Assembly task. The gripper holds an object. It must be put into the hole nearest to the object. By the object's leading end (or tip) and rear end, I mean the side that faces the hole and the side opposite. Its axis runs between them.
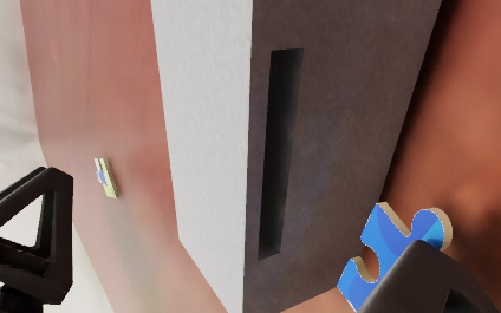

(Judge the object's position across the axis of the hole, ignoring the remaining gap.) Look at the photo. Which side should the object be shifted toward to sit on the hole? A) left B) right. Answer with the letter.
A
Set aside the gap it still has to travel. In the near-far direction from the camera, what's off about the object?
It's too far from the camera.
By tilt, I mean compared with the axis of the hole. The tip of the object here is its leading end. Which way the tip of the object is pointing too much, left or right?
It points too much to the right.
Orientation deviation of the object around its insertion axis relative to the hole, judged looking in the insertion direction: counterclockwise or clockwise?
clockwise
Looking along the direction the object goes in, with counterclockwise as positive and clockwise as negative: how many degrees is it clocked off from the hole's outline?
-7.4°
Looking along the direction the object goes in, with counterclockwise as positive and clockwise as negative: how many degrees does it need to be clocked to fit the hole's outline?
7.4°
